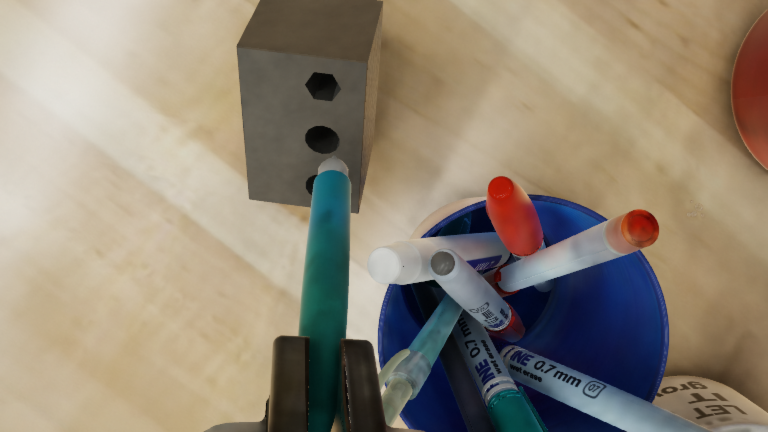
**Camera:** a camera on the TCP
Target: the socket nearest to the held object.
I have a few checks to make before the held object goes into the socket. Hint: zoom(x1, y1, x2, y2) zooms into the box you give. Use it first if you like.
zoom(250, 90, 410, 250)
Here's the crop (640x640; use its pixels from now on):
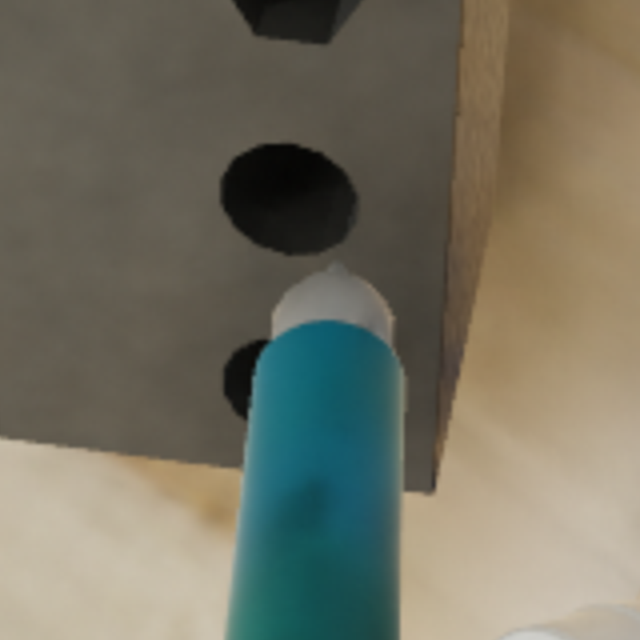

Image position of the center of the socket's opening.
[289, 200]

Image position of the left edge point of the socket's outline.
[220, 180]

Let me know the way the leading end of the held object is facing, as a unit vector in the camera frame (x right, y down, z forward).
[-0.02, -0.61, 0.79]

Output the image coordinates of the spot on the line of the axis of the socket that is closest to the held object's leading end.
[277, 242]

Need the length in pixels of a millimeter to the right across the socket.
13.4

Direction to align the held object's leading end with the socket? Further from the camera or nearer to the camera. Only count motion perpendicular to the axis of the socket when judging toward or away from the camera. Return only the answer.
nearer

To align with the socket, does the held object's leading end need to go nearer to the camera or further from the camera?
nearer

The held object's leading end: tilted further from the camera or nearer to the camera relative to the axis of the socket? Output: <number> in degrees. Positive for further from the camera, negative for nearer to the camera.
7.5

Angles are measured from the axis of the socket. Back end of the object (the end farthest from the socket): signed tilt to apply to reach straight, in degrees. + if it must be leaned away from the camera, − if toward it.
7.5°

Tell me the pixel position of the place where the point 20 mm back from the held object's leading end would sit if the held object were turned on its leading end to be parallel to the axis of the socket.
[289, 445]

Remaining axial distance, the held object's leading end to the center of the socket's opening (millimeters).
5.2 mm

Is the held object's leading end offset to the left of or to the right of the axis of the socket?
right

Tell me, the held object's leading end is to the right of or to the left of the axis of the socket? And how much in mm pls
4.8 mm right

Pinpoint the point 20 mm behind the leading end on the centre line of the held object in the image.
[326, 424]

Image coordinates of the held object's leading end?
[337, 266]

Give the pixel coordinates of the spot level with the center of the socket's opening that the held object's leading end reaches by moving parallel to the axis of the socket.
[348, 223]
